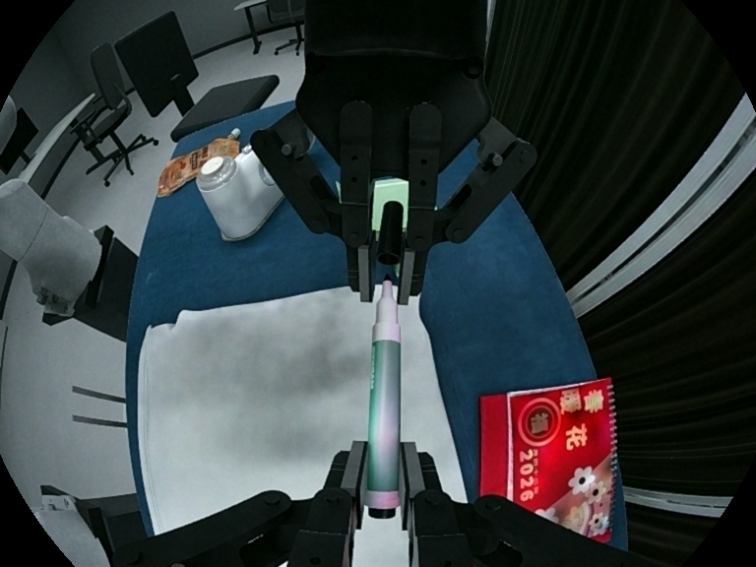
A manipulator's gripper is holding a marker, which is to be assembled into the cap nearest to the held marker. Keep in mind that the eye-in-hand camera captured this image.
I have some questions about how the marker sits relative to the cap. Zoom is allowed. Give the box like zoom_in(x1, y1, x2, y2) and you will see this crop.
zoom_in(340, 230, 440, 330)
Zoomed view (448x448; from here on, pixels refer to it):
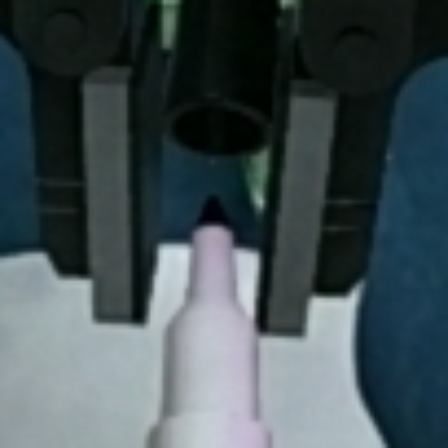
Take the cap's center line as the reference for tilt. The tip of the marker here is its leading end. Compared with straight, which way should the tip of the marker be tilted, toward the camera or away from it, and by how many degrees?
Toward the camera, 7°
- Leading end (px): (213,199)
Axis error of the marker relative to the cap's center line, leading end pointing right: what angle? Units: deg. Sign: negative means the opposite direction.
-4
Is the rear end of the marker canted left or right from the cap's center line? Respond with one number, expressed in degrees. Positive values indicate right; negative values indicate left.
4
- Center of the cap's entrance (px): (217,131)
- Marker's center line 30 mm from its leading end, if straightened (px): (191,416)
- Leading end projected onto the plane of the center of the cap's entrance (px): (219,130)
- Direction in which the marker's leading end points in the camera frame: [0.03, -0.84, 0.55]
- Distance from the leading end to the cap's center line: 0.5 mm
